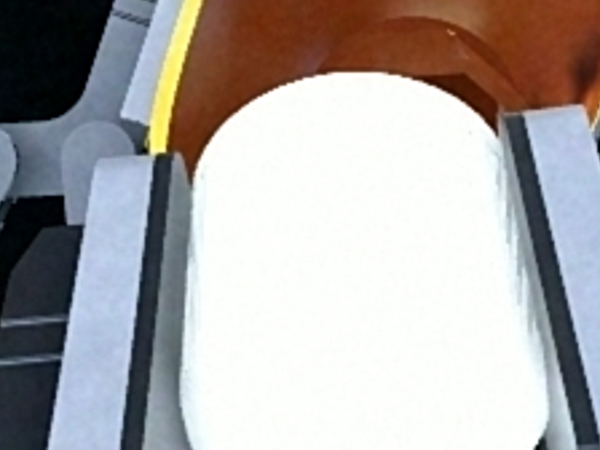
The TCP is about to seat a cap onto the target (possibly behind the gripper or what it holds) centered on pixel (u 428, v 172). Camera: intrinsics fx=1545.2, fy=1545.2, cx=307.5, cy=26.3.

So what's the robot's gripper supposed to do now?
Tilt the cap's rear end 27 degrees toward the top of the picture, pivoting on its leading end. Move the cap 8 mm to the right. Then push it straight on.

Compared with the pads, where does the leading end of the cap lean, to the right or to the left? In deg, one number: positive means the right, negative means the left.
0

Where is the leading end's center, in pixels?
(352, 200)

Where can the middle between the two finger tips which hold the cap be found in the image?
(354, 261)

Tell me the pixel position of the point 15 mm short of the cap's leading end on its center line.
(360, 320)

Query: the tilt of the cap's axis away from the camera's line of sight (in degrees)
41

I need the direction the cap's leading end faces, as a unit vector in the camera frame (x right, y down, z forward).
[-0.02, -0.57, 0.82]

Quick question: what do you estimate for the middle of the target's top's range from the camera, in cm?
15.1 cm

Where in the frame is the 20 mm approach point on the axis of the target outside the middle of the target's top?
(448, 225)

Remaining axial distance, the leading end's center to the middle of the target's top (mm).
Hard to tell when looking along the axis: roughly 2 to 18 mm. A side view would help.

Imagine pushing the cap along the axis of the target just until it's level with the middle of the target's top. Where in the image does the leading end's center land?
(348, 174)

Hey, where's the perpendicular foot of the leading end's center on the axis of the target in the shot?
(438, 198)
